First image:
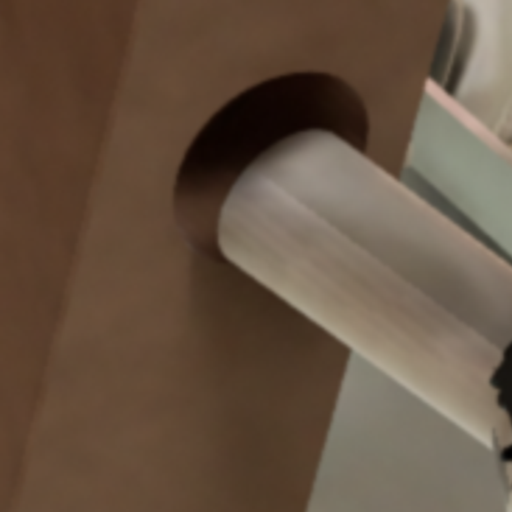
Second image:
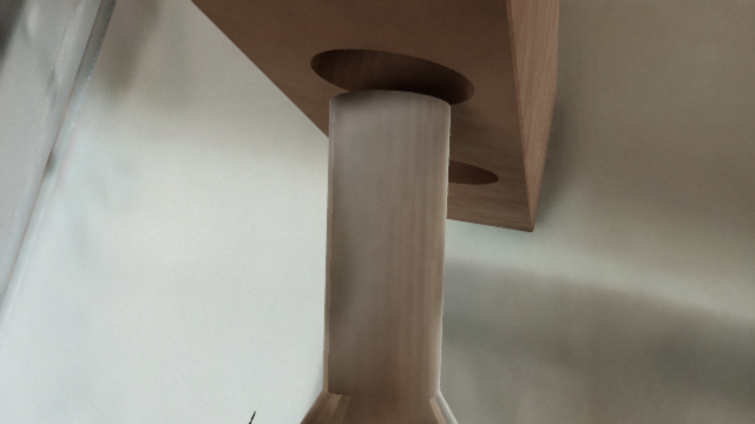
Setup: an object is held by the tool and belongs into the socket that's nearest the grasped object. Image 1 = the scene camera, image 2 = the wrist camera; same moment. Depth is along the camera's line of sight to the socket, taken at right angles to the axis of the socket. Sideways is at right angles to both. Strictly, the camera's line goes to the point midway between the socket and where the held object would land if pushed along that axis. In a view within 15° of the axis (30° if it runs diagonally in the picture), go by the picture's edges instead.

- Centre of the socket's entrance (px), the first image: (271, 165)
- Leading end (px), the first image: (281, 195)
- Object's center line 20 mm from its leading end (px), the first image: (410, 301)
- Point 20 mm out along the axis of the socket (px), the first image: (382, 268)
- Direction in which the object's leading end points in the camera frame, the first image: [-0.64, -0.51, 0.58]
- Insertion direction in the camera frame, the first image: [-0.55, -0.49, 0.67]
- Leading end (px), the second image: (390, 102)
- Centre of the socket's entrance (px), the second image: (392, 79)
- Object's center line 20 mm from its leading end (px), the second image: (380, 245)
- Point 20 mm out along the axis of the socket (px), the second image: (363, 221)
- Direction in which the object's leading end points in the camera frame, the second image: [0.07, -0.99, 0.13]
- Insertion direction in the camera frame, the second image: [0.19, -0.97, 0.14]
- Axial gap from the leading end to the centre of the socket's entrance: 2.8 mm
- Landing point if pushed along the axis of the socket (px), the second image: (394, 83)
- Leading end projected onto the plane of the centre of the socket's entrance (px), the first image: (266, 181)

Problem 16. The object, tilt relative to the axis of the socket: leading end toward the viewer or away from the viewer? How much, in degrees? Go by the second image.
0°

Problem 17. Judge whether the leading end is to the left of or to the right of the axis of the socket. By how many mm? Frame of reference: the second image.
0.4 mm right

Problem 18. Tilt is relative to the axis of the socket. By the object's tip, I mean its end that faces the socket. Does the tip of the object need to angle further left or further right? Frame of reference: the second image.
Further right

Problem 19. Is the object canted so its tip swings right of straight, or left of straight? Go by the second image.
Left

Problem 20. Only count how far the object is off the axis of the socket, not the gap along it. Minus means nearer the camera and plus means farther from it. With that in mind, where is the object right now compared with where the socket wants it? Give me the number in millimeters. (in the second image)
+1.8 mm
